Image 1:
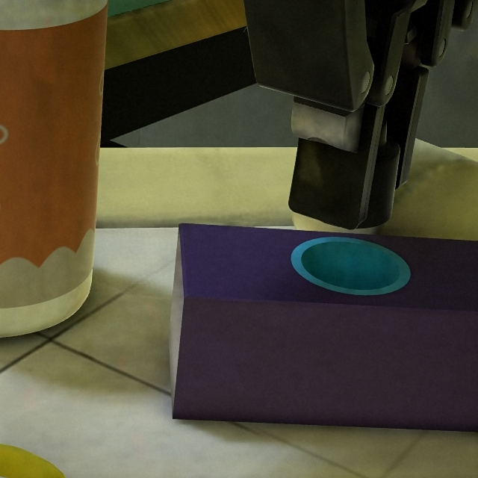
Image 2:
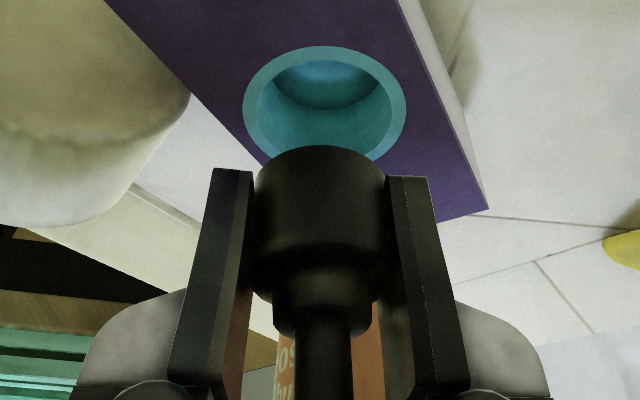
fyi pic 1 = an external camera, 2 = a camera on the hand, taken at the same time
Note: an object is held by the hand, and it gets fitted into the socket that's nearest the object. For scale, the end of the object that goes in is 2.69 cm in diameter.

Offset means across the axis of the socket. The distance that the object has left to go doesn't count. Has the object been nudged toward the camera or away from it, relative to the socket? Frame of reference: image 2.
Away from it
